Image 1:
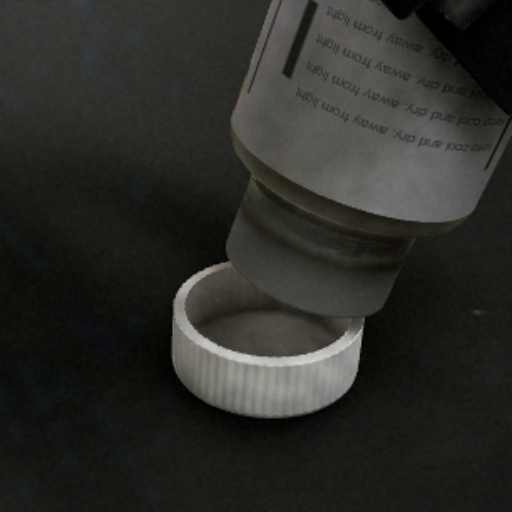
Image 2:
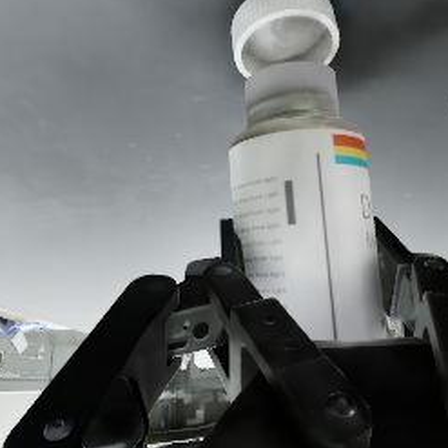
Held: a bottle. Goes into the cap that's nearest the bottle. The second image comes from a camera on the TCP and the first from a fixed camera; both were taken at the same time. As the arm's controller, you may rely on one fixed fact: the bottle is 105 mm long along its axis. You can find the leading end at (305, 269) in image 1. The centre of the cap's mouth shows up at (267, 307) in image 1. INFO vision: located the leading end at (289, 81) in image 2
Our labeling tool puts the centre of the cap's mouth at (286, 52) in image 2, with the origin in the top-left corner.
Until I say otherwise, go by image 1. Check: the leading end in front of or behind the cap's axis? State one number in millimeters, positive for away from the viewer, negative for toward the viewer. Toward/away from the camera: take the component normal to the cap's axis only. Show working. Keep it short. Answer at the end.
Image 1: leading end at (305, 269), cap at (267, 307)
Image 2: leading end at (289, 81), cap at (286, 52)
Let g be the gap along the axis, d the offset away from image 1's camera, and s the offset to the right in image 1
s ≈ 7.1 mm
In image 1 it looks 8.5 mm out along the axis: 0.83 g + 0.56 d - 0.01 s = 8.5
In image 2 it looks -1.0 mm across the axis (right is positive): 0.81 d - 0.59 s = -1.0
Solving: g = 7.7 mm, d = 3.9 mm
Final answer: 3.9
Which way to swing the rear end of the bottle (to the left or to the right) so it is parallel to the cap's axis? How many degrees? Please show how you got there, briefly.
Leading end at (305, 269)
50 mm back along its center line: (399, 45)
If it were straight, that would be at (328, 40)
The difference has a component of 73.3 px to the right
At about 5.54 px/mm, that's 73.3 / 5.54 = 13.2 mm
Its rear end leans asin(13.2 / 50) = 15° that way, so its leading end points to the left
Final answer: Left, 15 degrees
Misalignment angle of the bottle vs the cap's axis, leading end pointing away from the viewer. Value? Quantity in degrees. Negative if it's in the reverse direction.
-5
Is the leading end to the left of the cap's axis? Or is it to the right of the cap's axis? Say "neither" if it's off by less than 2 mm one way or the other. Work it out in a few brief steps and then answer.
Leading end at (305, 269), cap at (267, 307)
Gap along the axis ≈ 7.6 mm
Pushed straight in, it lands at (302, 300)
Its miss has a component of 34.0 px to the right
Scale that way ≈ 4.81 px/mm
Offset = 34.0 / 4.81 = 7.1 mm
Final answer: Right
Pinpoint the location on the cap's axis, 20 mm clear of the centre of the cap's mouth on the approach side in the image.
(274, 225)
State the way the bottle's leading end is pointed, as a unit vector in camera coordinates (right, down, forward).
[-0.25, 0.81, 0.53]
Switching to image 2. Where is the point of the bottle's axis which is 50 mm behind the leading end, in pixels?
(300, 209)
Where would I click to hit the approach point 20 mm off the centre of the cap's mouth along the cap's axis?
(294, 94)
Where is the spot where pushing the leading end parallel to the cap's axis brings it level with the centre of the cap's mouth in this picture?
(286, 66)
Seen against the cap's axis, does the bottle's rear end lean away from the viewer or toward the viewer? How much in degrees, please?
Away, 15 degrees
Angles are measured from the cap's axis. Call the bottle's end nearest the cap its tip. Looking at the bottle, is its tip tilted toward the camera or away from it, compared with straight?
toward
